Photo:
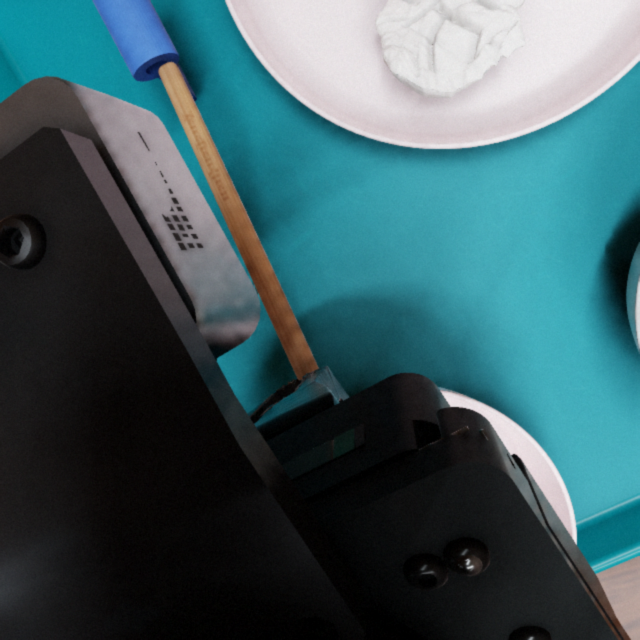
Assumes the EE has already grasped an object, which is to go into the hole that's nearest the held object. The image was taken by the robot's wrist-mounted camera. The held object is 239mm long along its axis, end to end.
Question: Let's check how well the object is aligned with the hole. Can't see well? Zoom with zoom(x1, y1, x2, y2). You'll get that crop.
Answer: zoom(130, 10, 250, 130)
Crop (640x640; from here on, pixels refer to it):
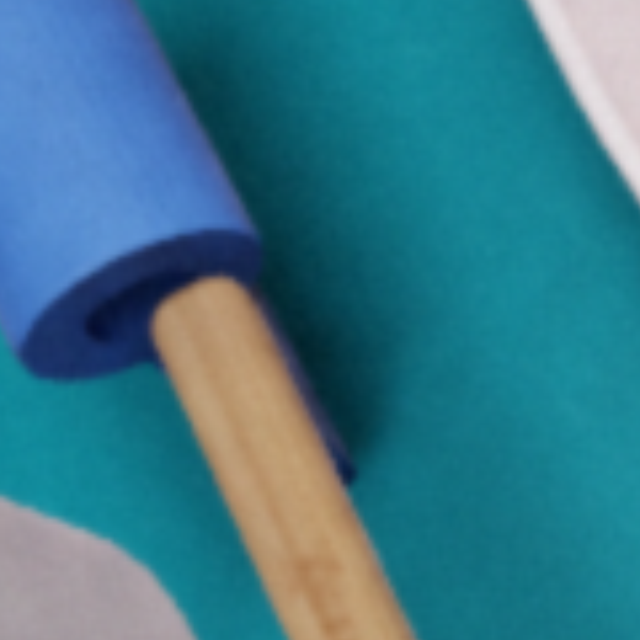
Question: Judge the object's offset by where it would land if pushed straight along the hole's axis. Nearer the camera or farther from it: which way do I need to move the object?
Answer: Farther from it.
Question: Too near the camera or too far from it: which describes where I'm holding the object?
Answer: Too near the camera.
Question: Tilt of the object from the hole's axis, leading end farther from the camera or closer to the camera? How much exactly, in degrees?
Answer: 18 degrees farther
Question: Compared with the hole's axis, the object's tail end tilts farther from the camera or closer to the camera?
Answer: Closer
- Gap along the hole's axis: 3.4 mm
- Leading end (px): [200, 311]
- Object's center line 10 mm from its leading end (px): [256, 432]
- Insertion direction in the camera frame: [-0.46, -0.88, -0.07]
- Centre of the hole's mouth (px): [143, 307]
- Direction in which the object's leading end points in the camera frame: [-0.42, -0.88, 0.24]
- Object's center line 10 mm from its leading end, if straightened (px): [274, 450]
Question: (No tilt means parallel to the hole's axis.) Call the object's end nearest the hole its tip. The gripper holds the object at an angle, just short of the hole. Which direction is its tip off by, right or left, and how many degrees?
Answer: Right, 3 degrees
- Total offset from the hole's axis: 5.1 mm
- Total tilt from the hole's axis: 18 degrees
